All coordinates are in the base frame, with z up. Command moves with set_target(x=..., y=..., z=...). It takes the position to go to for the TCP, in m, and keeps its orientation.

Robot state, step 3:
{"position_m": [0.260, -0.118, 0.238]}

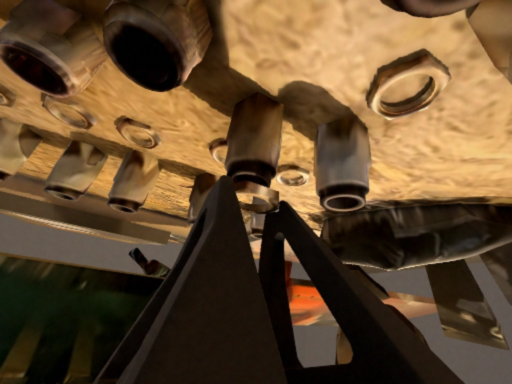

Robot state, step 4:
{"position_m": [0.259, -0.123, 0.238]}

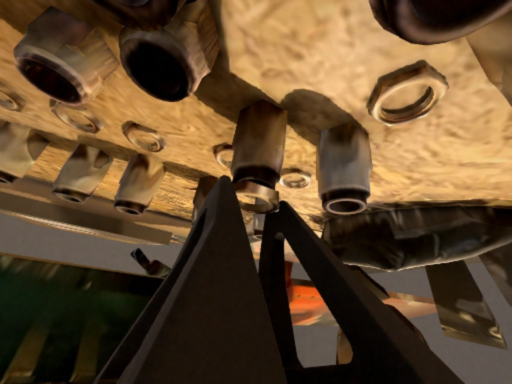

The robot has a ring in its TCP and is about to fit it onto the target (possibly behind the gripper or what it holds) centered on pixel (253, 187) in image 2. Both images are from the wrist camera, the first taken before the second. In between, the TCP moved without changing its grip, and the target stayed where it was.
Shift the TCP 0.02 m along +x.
set_target(x=0.279, y=-0.123, z=0.238)

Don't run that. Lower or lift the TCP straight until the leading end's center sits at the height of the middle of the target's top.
set_target(x=0.259, y=-0.123, z=0.231)

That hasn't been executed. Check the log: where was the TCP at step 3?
[0.260, -0.118, 0.238]

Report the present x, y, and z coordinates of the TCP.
[0.259, -0.123, 0.238]
